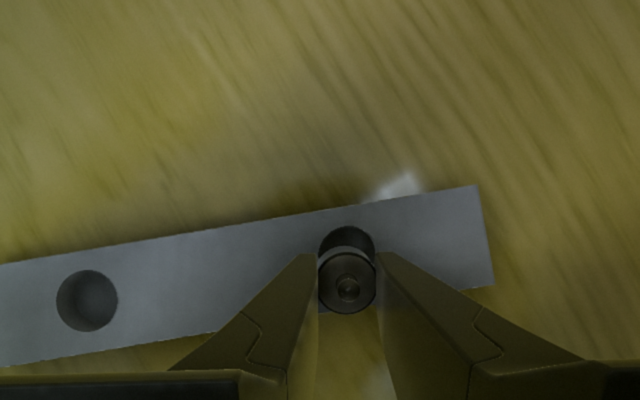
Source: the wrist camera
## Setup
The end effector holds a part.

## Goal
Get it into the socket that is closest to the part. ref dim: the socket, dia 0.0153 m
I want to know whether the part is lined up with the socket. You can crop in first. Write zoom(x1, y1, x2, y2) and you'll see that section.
zoom(220, 180, 400, 360)
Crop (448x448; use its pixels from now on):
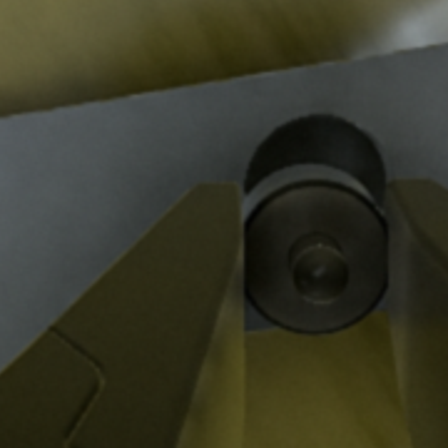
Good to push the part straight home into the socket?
No. Tilt the part's rear end 8 deg toward the top of the picture, pivoting on its leading end. Move the part 0.0014 m to the right and 0.0041 m toward the top of the picture. Then slide it straight in.
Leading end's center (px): [308, 235]
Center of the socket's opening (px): [320, 191]
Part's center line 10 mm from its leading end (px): [316, 263]
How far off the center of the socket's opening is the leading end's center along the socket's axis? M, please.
Unclear when looking along the axis: about 0.0000 to 0.0060 m. A side view would settle it.
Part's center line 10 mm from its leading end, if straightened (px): [313, 248]
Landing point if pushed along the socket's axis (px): [307, 232]
